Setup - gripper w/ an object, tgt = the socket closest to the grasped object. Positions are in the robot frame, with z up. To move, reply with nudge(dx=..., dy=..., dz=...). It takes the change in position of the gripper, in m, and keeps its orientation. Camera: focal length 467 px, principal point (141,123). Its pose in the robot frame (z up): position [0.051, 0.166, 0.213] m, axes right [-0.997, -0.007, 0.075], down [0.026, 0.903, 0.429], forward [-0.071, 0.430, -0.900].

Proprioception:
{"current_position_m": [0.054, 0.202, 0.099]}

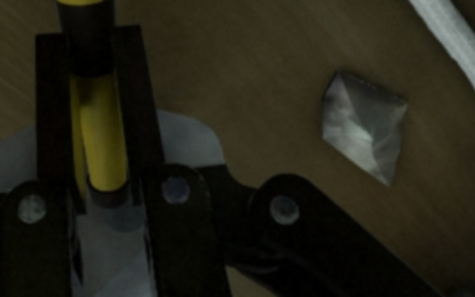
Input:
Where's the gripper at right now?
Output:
[0.054, 0.202, 0.099]
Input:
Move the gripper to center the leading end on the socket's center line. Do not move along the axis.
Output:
nudge(dx=-0.004, dy=0.000, dz=0.001)
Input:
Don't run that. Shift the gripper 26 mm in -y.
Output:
nudge(dx=0.000, dy=-0.026, dz=0.000)
